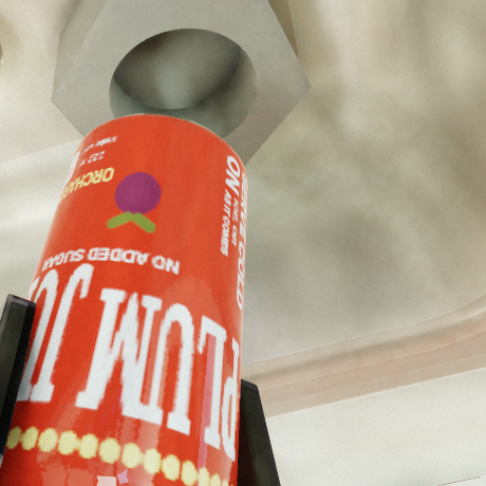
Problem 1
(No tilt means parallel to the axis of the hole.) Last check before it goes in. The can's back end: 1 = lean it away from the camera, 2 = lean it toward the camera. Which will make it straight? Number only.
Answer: 2
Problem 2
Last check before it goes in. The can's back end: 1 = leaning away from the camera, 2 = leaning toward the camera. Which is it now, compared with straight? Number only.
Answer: 1
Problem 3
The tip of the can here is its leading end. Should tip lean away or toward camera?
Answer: away
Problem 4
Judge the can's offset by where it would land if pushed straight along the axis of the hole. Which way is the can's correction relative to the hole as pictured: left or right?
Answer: Right
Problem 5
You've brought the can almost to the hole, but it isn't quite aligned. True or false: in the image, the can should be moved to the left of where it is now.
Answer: False
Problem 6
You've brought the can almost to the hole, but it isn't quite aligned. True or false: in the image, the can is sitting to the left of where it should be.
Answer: True
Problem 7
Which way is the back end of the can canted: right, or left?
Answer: It's canted left.
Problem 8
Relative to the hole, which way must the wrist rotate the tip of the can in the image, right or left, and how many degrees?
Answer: Left, 15 degrees
